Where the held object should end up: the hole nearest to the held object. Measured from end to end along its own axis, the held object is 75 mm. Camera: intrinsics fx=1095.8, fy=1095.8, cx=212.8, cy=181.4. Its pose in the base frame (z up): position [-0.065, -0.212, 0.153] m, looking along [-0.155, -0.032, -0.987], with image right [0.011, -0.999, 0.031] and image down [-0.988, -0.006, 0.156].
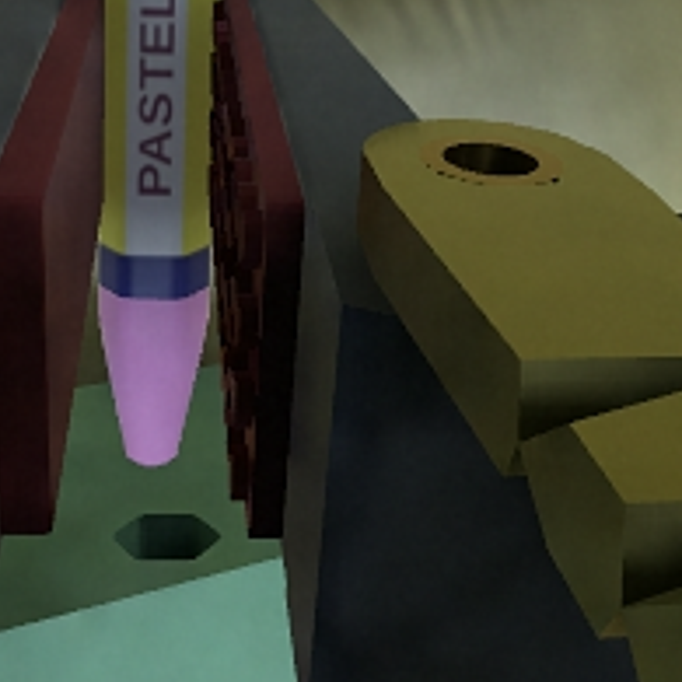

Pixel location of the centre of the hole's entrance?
[166, 536]
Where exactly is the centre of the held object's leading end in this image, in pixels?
[151, 458]
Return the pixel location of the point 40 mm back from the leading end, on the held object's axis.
[157, 85]
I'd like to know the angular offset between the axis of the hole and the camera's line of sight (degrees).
63.1°
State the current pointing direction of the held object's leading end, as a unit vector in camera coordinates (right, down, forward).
[-0.03, 0.98, 0.21]
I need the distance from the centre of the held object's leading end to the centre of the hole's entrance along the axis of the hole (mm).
12.4 mm
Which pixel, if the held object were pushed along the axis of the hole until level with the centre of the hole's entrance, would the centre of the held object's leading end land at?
[151, 566]
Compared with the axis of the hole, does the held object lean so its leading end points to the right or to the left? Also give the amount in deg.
left, 0.8°
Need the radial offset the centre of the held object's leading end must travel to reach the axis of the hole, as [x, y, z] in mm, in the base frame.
[0.0, -1.6, -7.0]
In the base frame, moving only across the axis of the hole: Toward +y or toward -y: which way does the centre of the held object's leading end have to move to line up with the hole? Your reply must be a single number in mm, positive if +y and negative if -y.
-1.6
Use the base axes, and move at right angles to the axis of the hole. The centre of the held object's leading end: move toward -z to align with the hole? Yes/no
yes
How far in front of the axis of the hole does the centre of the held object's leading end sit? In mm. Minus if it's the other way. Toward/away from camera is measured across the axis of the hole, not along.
7.0
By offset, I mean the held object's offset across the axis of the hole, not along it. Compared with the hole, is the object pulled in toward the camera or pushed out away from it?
Pulled in
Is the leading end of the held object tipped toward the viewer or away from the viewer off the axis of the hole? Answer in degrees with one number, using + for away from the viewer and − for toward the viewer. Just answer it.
3.0
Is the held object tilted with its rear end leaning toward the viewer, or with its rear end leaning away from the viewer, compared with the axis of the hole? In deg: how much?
toward, 3.0°
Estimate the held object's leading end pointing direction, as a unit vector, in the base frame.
[-1.00, 0.02, -0.05]
